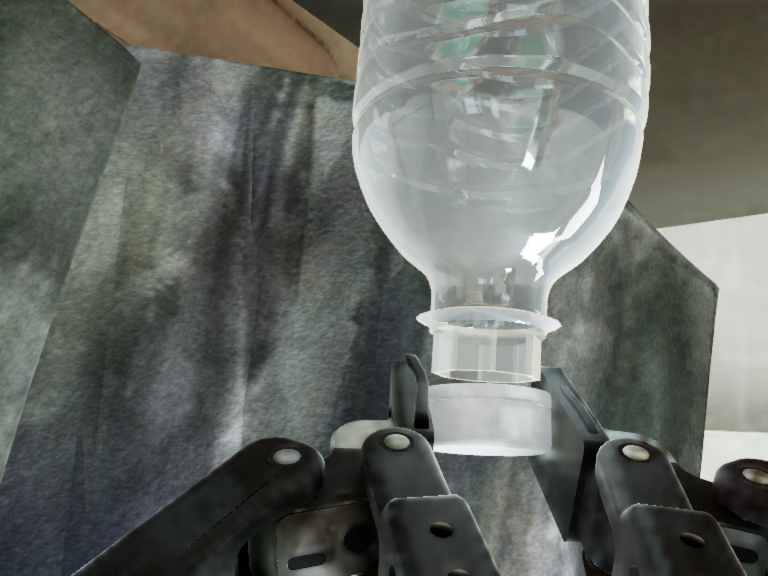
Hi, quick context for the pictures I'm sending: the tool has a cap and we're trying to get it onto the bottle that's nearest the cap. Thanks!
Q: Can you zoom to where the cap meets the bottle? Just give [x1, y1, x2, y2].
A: [400, 300, 590, 490]
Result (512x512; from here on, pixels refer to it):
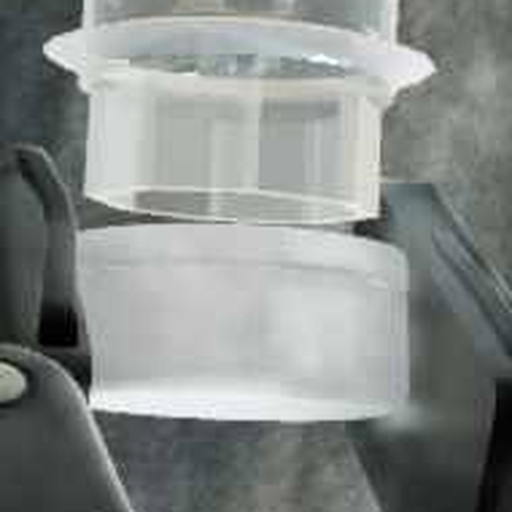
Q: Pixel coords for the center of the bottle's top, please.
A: (232, 207)
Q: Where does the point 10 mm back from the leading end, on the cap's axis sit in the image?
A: (223, 379)
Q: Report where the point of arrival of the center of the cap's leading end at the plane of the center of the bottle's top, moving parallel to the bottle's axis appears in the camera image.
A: (226, 209)
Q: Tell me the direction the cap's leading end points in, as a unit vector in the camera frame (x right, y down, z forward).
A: [0.05, -0.96, 0.29]
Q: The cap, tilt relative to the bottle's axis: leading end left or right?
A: left
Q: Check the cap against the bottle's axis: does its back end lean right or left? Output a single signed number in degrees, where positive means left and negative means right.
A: -2
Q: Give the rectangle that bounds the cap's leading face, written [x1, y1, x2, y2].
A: [46, 222, 407, 278]
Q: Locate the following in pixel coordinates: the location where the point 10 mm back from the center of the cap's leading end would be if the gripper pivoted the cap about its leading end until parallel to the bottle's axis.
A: (219, 379)
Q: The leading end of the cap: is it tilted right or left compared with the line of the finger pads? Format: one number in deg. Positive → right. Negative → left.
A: 1
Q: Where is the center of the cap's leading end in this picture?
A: (224, 252)
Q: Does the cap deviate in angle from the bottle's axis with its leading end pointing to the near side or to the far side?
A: far side
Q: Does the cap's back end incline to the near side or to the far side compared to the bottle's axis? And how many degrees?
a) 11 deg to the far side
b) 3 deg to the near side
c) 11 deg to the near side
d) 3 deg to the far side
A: b
